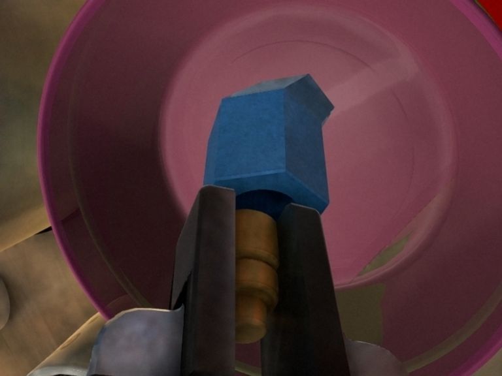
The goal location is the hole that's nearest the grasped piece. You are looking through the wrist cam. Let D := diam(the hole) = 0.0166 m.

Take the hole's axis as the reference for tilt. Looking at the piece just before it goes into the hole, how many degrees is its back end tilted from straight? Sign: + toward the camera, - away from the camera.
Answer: +8°
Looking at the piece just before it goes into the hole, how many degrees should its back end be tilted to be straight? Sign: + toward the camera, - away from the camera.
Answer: -8°
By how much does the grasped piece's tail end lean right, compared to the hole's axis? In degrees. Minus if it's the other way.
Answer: 2
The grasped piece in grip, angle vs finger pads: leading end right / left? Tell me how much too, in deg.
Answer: Right, 2°
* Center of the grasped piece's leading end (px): x=244, y=232
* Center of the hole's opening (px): x=262, y=212
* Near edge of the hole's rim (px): x=263, y=189
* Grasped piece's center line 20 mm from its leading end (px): x=244, y=313
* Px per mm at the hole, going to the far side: 2.6
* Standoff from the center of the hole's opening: 5 mm
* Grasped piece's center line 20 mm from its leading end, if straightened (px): x=241, y=320
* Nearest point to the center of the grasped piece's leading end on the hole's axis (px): x=262, y=233
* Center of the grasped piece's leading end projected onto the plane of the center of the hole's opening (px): x=245, y=212
